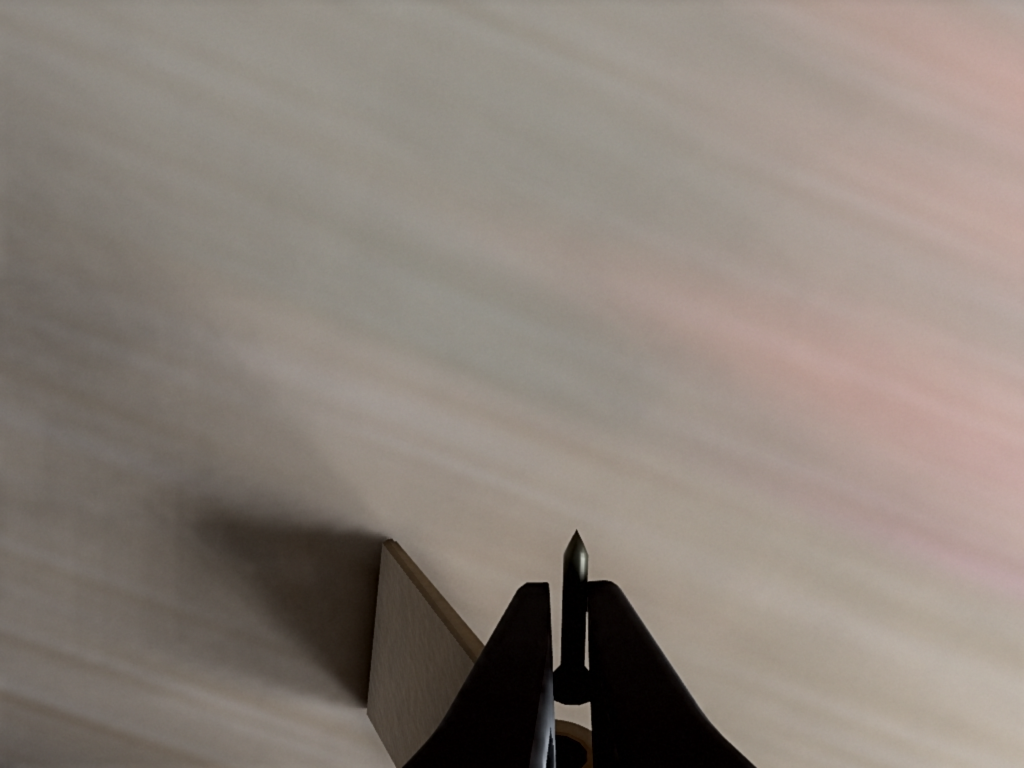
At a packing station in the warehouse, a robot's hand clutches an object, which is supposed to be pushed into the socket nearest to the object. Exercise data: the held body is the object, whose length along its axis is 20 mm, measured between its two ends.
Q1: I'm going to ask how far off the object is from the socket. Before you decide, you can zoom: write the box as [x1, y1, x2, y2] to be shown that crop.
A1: [350, 408, 710, 768]
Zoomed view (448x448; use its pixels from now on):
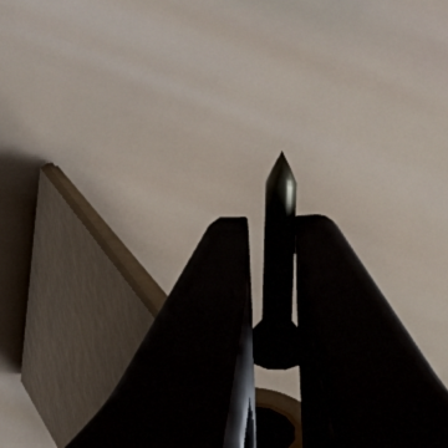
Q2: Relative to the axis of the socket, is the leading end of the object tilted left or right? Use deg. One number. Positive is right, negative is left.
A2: +6
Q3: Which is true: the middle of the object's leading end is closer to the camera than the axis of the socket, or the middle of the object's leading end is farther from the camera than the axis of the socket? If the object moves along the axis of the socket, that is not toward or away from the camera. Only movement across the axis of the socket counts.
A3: Closer
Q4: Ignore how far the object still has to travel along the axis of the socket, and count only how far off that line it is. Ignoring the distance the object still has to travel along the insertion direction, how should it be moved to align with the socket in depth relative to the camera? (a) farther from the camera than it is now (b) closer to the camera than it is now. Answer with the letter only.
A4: a
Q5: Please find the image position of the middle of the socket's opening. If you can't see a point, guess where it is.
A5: (261, 429)
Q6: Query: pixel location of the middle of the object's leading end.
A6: (275, 350)
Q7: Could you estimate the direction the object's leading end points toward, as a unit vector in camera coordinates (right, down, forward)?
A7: [-0.01, 0.95, 0.30]
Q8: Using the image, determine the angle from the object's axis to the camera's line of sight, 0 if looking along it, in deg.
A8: 55°
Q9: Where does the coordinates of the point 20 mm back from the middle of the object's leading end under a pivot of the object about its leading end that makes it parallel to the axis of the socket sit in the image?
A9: (308, 152)
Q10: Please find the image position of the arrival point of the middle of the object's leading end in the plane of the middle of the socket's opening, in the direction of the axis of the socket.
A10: (260, 441)
